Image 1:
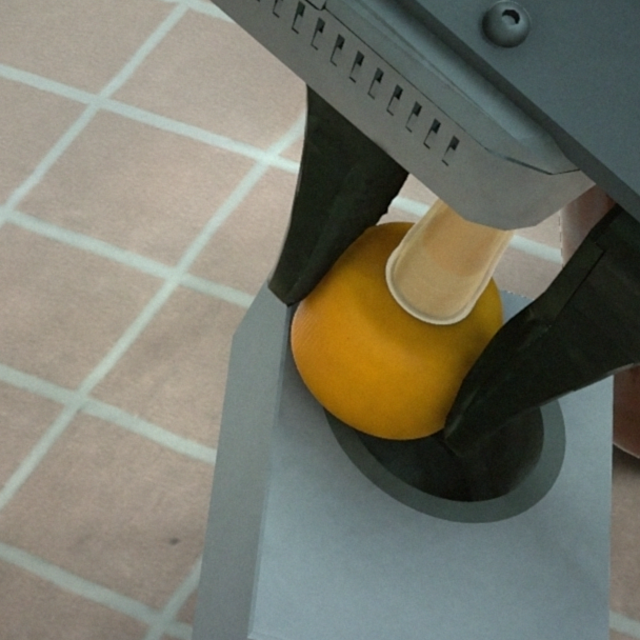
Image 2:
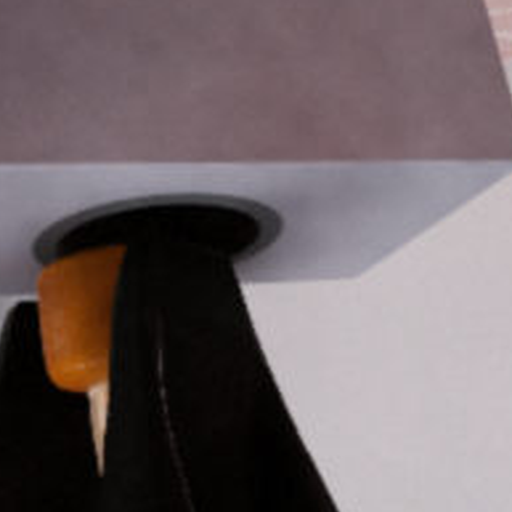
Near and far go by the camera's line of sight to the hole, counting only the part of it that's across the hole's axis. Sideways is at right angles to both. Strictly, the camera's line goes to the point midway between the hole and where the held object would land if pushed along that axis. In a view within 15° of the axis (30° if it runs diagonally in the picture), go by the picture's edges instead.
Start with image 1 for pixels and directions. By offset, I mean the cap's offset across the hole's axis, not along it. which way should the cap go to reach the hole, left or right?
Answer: right
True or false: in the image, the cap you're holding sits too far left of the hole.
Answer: True
